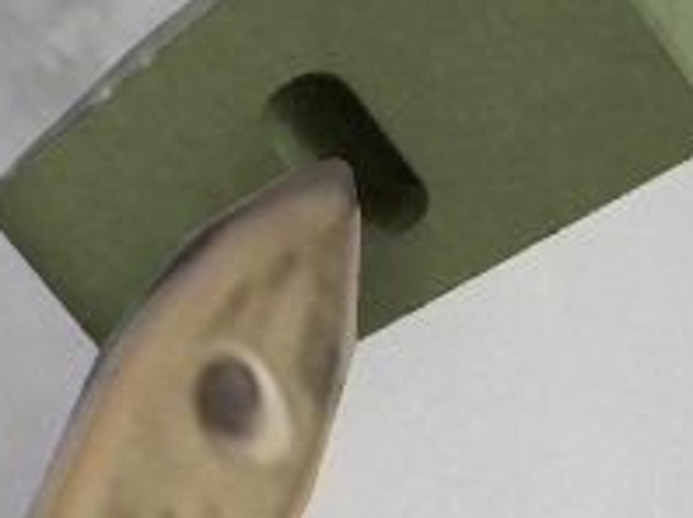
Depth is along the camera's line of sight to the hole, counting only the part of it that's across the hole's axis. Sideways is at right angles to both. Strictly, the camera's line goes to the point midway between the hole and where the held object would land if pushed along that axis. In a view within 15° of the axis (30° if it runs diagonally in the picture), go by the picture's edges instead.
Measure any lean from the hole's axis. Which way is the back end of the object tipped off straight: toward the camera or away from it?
The back end is tipped away from the camera.
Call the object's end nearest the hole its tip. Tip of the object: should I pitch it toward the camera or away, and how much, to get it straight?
Away, 6°
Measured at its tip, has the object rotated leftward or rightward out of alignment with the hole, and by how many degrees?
Leftward, 10°
